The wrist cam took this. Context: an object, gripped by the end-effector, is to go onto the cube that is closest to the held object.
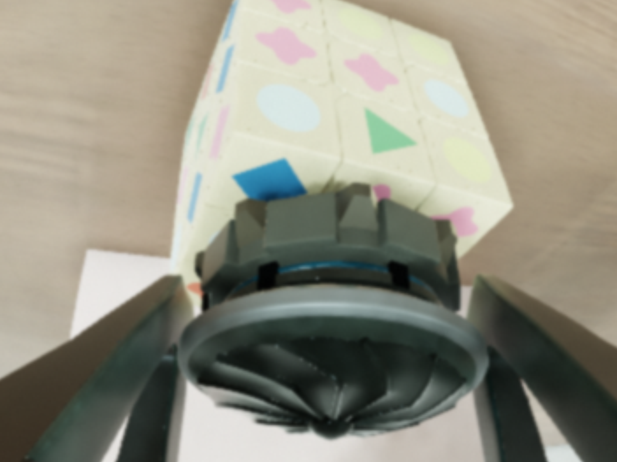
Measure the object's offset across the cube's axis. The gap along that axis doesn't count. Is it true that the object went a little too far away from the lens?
No

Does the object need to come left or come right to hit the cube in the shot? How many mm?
Left, 1 mm

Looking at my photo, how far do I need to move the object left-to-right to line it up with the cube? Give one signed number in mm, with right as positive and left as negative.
-1 mm

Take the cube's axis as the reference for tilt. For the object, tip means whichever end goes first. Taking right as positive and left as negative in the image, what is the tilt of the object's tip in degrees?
4°

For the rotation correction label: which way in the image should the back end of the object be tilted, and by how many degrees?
Right, 4°

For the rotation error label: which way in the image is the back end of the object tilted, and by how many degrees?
Left, 4°
